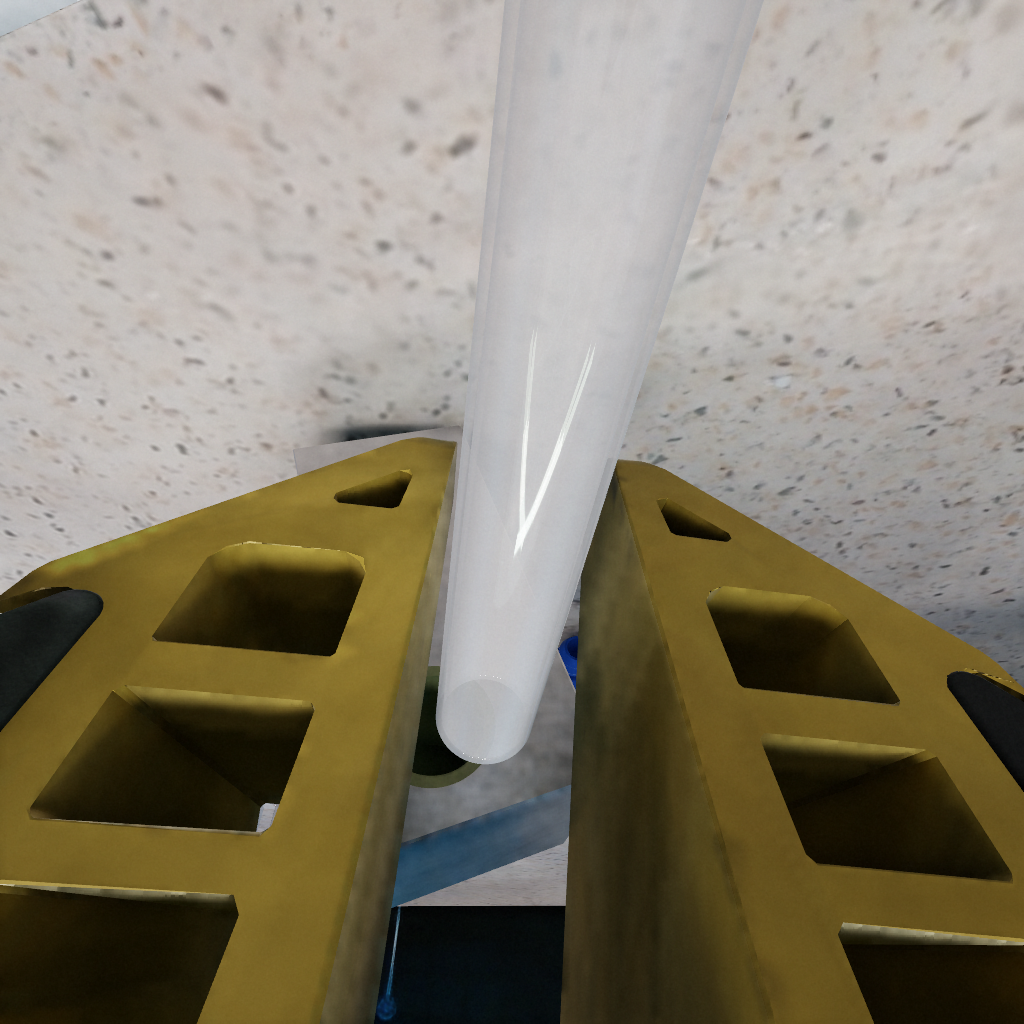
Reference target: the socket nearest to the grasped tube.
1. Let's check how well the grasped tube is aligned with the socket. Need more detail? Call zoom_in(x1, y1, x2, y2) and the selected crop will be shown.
zoom_in(80, 480, 610, 1010)
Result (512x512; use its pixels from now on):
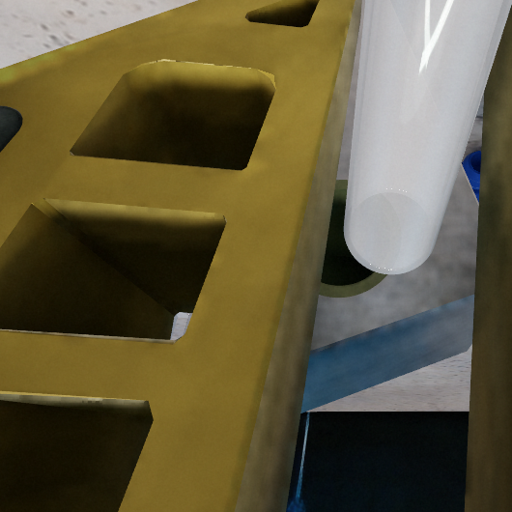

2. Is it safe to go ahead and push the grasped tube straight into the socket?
No. Swing the grasped tube's tail end 5 degrees to the near side, pivoting on its leading end. Shift the grasped tube 0.0079 m left and 0.0042 m to the far side. Then push it straight in.
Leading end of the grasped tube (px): [390, 229]
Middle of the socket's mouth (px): [341, 234]
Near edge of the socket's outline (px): [333, 285]
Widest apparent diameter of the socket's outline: 100 px
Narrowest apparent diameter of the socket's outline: 95 px
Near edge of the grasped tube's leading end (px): [386, 275]
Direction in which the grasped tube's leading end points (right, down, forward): [-0.13, 0.72, 0.68]
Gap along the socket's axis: 0.0143 m
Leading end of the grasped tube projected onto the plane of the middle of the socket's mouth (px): [383, 263]
